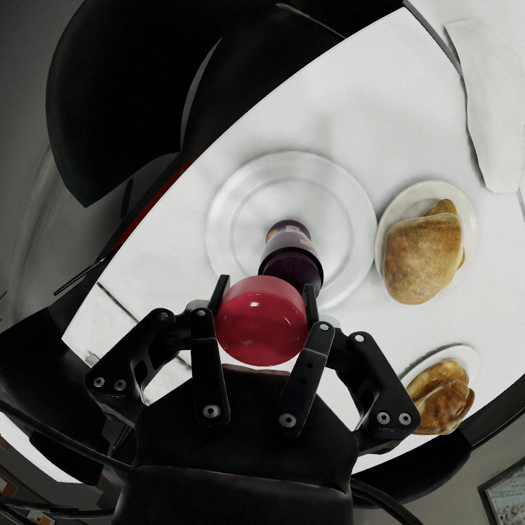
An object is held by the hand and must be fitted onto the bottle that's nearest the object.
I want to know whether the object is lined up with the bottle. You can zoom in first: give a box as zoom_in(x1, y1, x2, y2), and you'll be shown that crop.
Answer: zoom_in(160, 170, 370, 380)
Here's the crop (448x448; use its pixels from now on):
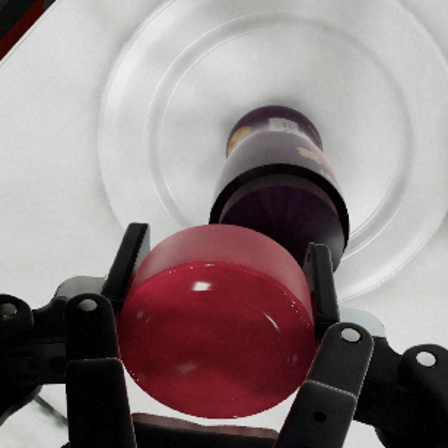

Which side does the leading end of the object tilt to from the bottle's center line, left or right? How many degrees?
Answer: 0°

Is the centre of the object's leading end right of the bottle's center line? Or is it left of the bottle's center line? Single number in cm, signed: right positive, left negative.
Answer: -1.7

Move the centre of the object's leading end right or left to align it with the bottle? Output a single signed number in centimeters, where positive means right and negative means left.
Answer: 1.7

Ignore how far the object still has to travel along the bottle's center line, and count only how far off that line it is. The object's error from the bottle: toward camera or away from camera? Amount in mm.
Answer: Away from camera, 3 mm.

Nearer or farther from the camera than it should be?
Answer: farther
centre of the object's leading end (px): [220, 304]
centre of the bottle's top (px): [280, 246]
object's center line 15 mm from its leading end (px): [216, 335]
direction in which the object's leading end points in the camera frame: [0.07, -0.37, 0.92]
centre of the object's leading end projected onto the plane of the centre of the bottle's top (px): [227, 252]
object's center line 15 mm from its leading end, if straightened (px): [216, 335]
